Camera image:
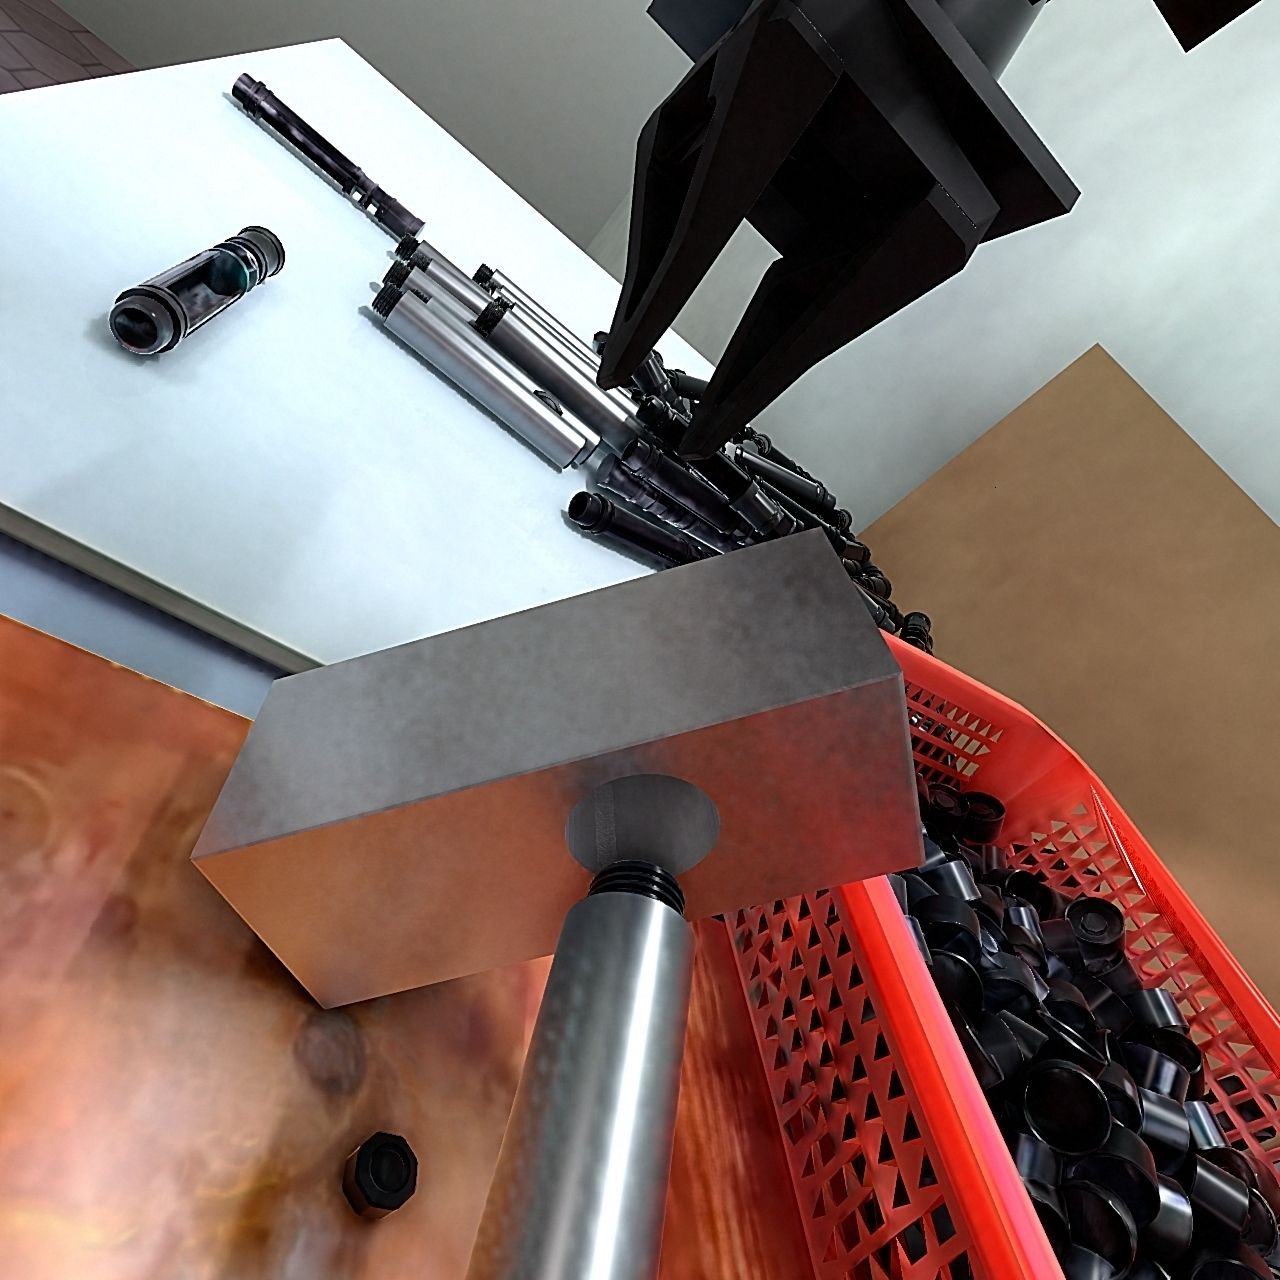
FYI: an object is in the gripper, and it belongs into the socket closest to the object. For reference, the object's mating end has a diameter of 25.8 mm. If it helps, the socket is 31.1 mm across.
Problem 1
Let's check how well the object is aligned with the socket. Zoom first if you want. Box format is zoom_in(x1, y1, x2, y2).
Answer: zoom_in(350, 520, 1110, 1280)
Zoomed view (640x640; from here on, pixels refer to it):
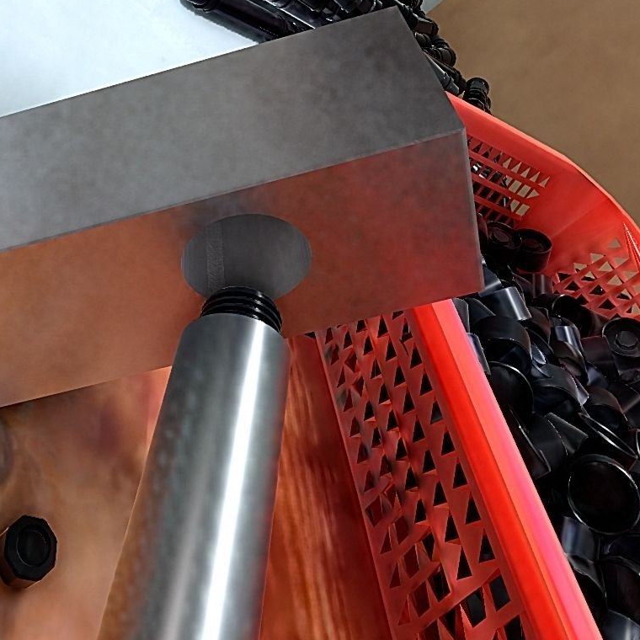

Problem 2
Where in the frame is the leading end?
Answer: [243, 310]

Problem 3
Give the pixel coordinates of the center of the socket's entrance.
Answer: [246, 262]

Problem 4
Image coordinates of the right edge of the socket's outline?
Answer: [311, 255]

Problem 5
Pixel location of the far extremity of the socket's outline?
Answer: [250, 305]

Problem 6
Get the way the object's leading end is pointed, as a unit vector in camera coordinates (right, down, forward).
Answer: [0.15, -0.55, 0.82]

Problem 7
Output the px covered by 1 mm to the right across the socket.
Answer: 4.2

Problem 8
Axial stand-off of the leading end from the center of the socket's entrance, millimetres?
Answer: 4.7 mm

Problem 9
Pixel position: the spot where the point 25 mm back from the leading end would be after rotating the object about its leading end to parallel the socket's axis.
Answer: [251, 406]

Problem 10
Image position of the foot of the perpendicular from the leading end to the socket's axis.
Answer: [248, 277]

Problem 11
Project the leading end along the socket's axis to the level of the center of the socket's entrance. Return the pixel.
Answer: [241, 295]

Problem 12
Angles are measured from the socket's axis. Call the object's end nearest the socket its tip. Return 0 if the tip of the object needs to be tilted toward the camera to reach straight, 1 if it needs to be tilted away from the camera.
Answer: 0

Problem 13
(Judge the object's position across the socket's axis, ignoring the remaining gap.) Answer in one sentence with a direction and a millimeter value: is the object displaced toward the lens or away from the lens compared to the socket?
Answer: It is displaced 11.5 mm away from the lens.

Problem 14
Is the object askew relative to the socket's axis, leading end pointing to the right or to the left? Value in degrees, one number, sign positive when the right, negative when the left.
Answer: 13.1

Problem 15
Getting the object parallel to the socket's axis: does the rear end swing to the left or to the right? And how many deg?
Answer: Right, 13.1°
